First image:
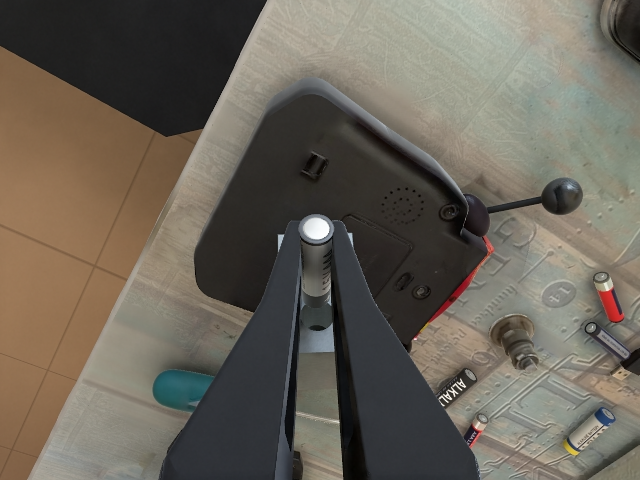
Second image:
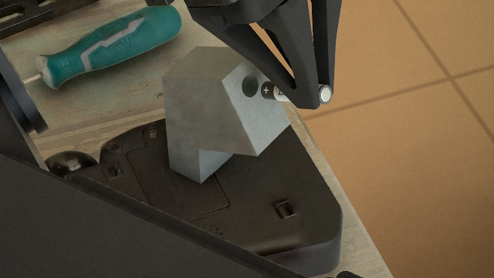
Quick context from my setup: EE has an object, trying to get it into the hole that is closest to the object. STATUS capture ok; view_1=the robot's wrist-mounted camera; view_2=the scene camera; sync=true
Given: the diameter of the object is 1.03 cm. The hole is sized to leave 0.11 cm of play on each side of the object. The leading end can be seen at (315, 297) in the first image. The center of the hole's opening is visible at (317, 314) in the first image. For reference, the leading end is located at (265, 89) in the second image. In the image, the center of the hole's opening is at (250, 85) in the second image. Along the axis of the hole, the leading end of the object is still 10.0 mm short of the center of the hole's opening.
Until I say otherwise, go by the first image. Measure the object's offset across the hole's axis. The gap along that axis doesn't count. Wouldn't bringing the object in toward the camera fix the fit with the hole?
Yes

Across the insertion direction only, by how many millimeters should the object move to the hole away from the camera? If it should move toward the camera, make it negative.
-2.5 mm

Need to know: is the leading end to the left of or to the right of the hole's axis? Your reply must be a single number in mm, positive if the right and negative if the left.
-0.8

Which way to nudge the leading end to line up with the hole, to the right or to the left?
Right

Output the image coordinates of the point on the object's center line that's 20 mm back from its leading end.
(316, 270)

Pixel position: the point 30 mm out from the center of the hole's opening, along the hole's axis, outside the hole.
(318, 277)

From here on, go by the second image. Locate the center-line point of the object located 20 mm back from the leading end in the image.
(292, 92)

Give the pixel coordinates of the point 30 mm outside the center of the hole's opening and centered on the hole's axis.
(289, 88)

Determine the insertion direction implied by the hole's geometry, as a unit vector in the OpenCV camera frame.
[-0.69, -0.08, 0.72]

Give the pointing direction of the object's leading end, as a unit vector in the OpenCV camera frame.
[-0.70, -0.08, 0.71]

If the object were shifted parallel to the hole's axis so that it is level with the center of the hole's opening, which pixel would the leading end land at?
(252, 89)

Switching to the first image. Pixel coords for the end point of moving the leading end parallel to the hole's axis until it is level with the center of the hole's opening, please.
(315, 308)
